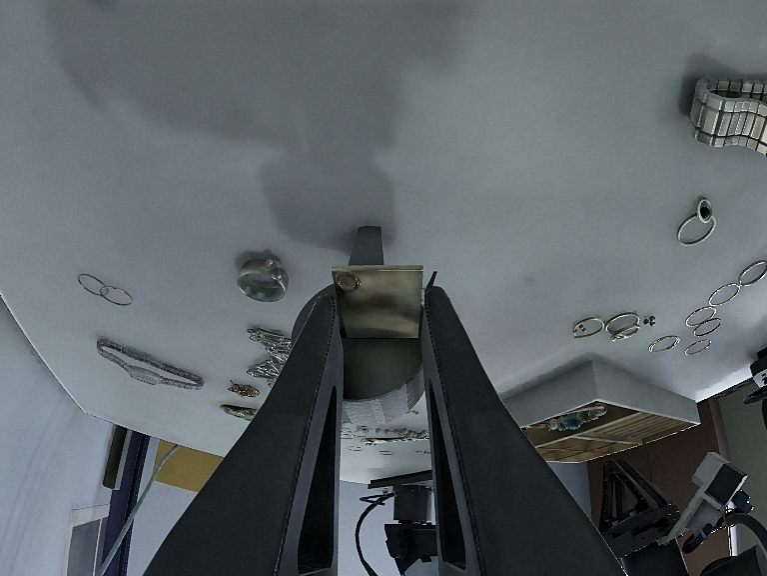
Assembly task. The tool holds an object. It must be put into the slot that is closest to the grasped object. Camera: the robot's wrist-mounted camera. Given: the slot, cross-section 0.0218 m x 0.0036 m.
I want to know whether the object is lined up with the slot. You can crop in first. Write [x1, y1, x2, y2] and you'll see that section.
[270, 180, 520, 430]
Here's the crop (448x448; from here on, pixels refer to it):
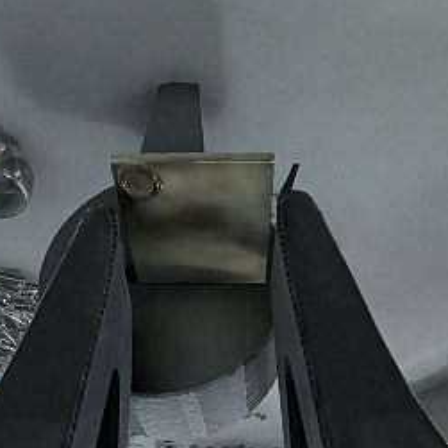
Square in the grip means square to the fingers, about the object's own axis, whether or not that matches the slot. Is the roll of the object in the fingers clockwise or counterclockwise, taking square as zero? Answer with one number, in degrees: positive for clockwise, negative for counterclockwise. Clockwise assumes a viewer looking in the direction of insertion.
2
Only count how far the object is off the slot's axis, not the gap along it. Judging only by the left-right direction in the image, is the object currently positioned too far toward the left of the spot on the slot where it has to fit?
No
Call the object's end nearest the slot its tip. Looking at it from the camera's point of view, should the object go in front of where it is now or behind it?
behind
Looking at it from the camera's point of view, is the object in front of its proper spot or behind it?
front
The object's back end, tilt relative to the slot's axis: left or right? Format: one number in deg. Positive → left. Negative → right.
0
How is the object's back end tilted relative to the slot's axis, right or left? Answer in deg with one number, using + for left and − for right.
0
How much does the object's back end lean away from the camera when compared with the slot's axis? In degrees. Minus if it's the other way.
-1
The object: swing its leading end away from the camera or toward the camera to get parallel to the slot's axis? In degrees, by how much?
toward, 1°
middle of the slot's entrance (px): (160, 273)
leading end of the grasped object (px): (202, 280)
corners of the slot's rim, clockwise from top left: (92, 263), (232, 263), (232, 284), (89, 283)
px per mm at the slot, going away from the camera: 5.7
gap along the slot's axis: 1.1 mm
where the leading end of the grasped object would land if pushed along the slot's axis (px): (202, 284)
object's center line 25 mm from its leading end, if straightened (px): (184, 178)
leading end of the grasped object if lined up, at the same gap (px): (159, 270)
